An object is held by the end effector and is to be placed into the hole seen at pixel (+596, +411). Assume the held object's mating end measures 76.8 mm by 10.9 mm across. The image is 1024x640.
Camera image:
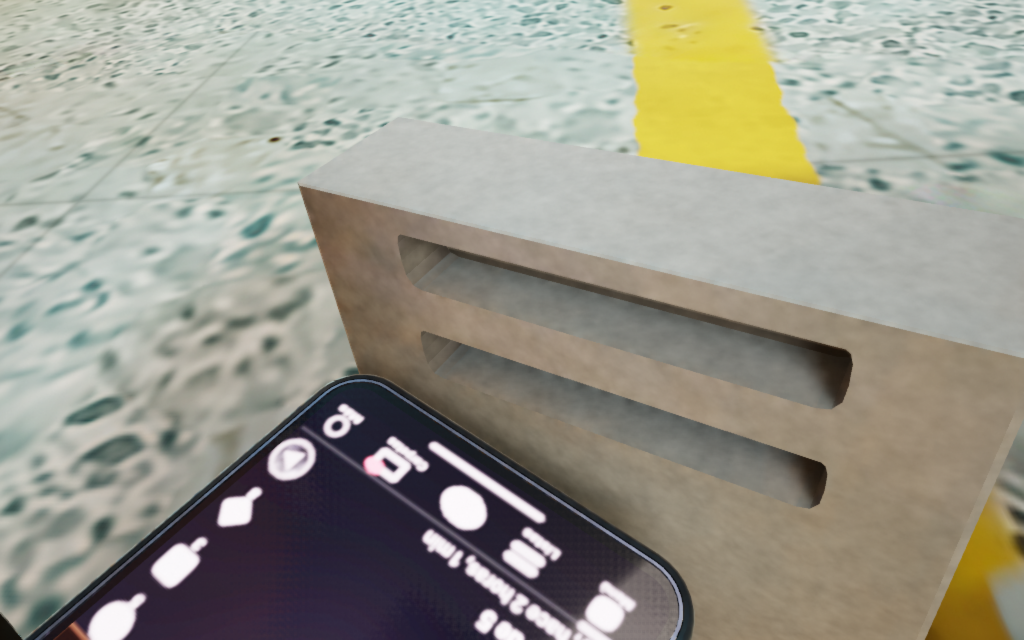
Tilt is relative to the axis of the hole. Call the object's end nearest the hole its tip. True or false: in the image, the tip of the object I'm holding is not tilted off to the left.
True

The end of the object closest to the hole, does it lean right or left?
It leans right.

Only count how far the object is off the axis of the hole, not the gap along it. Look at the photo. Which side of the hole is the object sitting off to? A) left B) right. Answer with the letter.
A

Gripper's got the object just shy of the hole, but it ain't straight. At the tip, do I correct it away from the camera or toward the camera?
Away

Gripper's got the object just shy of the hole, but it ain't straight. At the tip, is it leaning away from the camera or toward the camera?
Toward

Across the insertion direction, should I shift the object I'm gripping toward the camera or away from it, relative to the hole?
I should shift it toward the camera.

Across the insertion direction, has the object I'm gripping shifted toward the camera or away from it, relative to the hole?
It has shifted away from the camera.

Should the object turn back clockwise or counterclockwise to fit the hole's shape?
counterclockwise

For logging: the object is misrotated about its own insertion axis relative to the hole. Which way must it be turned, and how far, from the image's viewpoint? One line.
counterclockwise 9.6 degrees
